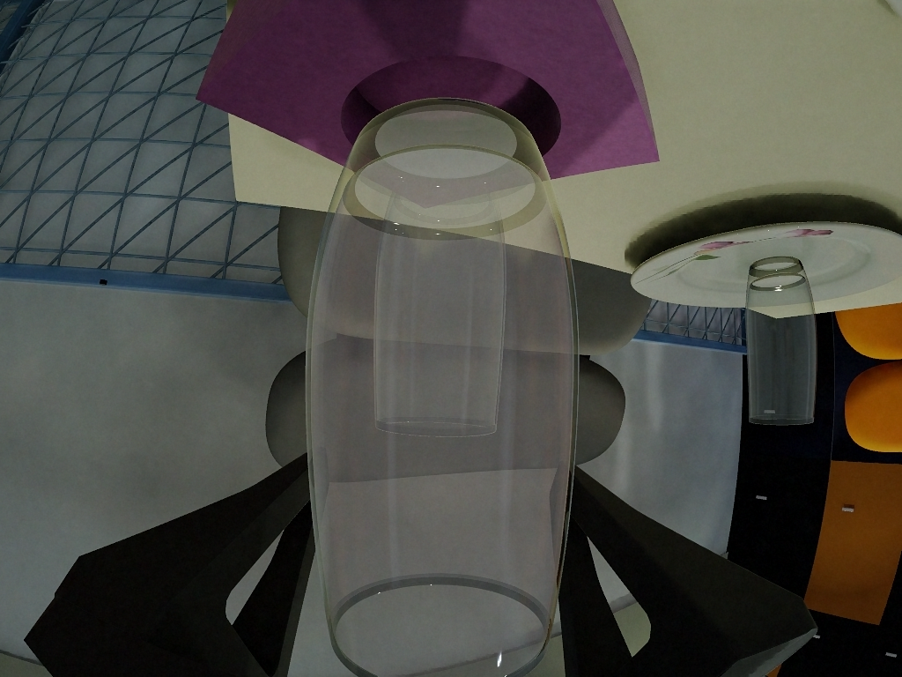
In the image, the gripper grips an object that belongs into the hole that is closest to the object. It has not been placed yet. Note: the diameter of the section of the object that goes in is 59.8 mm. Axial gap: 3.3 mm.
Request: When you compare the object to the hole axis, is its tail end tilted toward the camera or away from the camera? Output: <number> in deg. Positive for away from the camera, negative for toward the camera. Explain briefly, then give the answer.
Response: If it were straight, the object would be seen about 58° from end-on
It's seen about 58° from end-on
Its tail end leans 58 - 58 = 0°
Final answer: 0
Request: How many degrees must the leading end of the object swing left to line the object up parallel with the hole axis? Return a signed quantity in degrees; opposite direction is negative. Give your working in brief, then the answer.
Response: Leading end at (445, 146)
50 mm back along its center line: (443, 319)
If it were straight, that would be at (438, 319)
The difference has a component of 4.6 px right
At about 3.97 px/mm, that's 4.6 / 3.97 = 1.2 mm
Its tail end leans asin(1.2 / 50) = 1° that way, so its leading end points left
Final answer: -1
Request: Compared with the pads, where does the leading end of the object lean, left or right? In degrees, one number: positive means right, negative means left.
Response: -4
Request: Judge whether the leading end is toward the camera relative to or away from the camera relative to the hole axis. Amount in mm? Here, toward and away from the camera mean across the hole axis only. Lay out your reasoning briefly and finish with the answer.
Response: Leading end at (445, 146), hole at (450, 130)
Gap along the axis ≈ 3.3 mm
Pushed straight in, it lands at (446, 137)
Its miss has a component of 7.3 px away from the camera
Scale that way ≈ 1.89 px/mm
Offset = 7.3 / 1.89 = 3.9 mm
Final answer: Away, 3.9 mm
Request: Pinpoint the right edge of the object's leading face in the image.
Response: (530, 150)
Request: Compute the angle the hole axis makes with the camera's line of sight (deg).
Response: 56°
